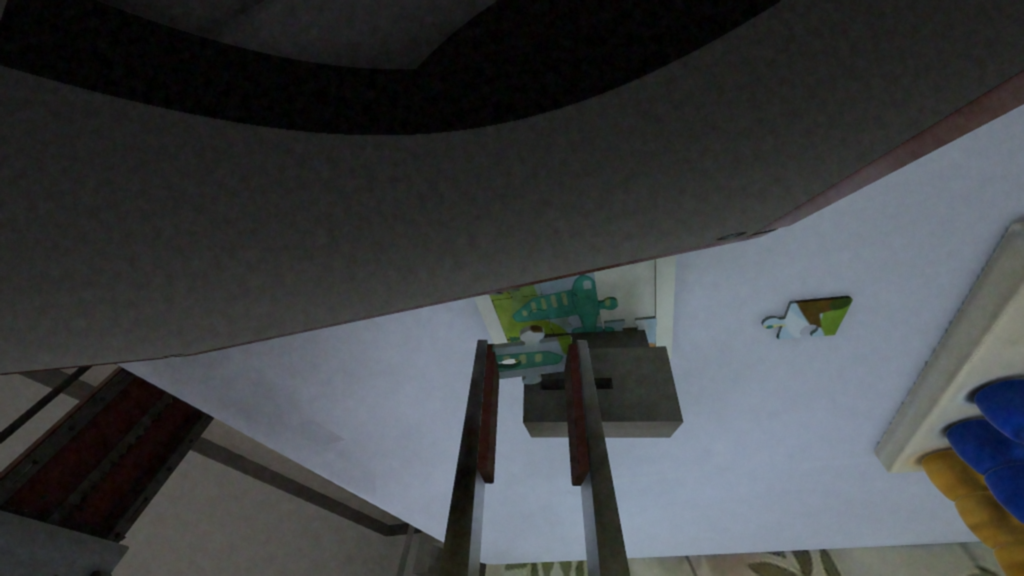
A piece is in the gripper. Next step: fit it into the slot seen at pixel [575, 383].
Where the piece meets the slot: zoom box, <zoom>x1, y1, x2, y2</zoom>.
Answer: <zoom>390, 270, 680, 560</zoom>
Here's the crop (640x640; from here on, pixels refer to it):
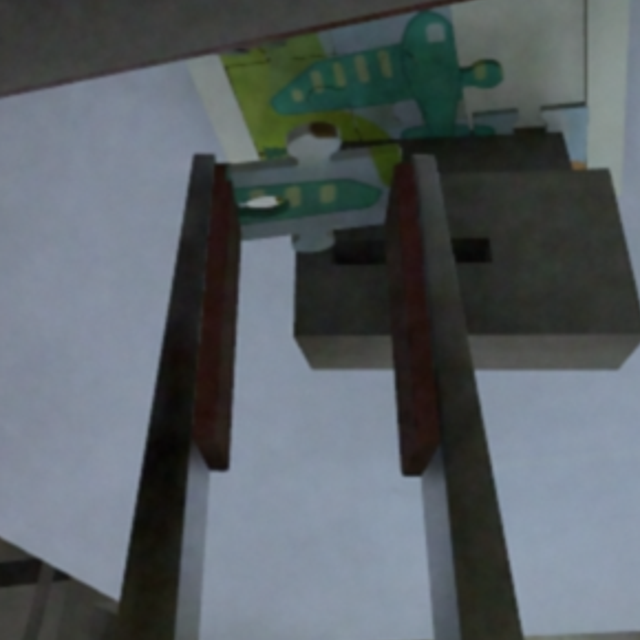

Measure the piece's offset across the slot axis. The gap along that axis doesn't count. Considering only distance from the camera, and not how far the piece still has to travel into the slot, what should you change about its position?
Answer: Move it closer to the camera

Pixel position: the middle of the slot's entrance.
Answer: (409, 251)

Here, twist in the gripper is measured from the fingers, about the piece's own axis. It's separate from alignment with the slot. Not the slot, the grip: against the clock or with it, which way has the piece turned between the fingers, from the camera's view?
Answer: against

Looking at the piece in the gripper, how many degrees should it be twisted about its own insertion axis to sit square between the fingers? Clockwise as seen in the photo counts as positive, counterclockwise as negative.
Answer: 8°

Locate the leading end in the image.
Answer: (312, 247)

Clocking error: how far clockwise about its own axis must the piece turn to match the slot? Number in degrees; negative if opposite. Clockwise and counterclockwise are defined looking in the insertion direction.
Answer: 9

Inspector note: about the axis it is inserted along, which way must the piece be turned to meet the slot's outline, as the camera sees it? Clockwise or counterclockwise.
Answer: clockwise

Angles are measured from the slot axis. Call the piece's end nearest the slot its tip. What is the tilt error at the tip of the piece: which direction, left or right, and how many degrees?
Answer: Left, 7°

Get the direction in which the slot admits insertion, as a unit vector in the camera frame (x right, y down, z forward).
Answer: [0.17, 0.56, 0.81]

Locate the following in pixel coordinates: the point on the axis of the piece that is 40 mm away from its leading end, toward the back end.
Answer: (313, 155)

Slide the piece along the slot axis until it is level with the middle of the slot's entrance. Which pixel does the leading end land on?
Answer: (314, 250)

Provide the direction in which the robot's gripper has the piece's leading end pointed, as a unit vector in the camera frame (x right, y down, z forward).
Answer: [0.04, 0.58, 0.81]

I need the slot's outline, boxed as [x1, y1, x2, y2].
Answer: [330, 237, 492, 265]

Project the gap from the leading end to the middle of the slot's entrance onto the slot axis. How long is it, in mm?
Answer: 2.0 mm
